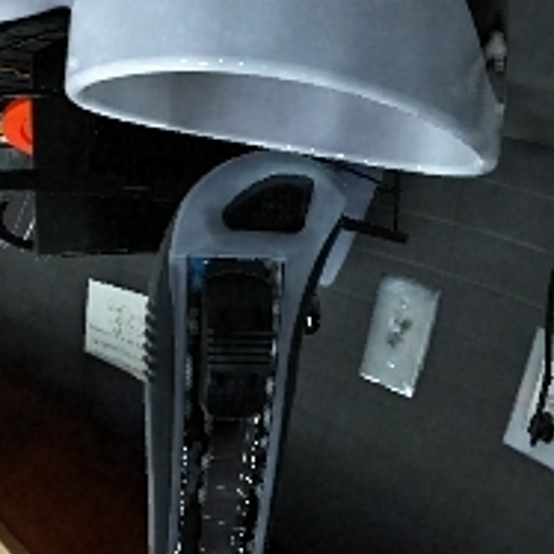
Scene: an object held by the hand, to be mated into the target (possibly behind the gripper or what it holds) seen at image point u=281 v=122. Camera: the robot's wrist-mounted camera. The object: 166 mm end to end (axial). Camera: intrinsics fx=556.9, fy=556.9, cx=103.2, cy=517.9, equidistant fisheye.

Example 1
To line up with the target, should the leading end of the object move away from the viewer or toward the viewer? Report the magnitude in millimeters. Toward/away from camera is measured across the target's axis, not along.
Hard to tell from this view: somewhere between 25.0 mm toward and 8.0 mm toward. A closer look or another angle would help.
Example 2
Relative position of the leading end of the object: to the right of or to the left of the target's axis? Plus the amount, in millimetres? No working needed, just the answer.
left, 0.3 mm
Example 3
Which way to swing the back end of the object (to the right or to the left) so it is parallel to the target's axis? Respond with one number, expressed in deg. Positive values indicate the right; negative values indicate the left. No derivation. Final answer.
-5
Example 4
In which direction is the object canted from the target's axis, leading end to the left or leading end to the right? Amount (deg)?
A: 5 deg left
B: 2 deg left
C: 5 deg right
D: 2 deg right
A
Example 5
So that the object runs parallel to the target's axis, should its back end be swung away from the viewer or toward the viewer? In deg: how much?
away, 1 deg
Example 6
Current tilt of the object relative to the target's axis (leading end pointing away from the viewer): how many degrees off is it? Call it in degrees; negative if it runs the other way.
1
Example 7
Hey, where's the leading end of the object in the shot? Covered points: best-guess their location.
(276, 151)
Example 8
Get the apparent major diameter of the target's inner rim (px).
401 px
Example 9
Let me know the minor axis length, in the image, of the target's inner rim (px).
66 px
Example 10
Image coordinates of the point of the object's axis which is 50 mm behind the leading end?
(265, 360)
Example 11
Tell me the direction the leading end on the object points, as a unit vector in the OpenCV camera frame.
[-0.01, -0.86, -0.51]
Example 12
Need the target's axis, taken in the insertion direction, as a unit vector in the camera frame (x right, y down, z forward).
[0.07, -0.83, -0.55]
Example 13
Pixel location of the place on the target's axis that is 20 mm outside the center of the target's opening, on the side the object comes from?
(270, 213)
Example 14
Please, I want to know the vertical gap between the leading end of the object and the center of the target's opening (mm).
5.2 mm
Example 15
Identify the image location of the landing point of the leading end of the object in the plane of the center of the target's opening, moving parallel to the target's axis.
(278, 130)
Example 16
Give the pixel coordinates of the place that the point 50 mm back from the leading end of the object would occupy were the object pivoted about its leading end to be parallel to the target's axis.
(247, 356)
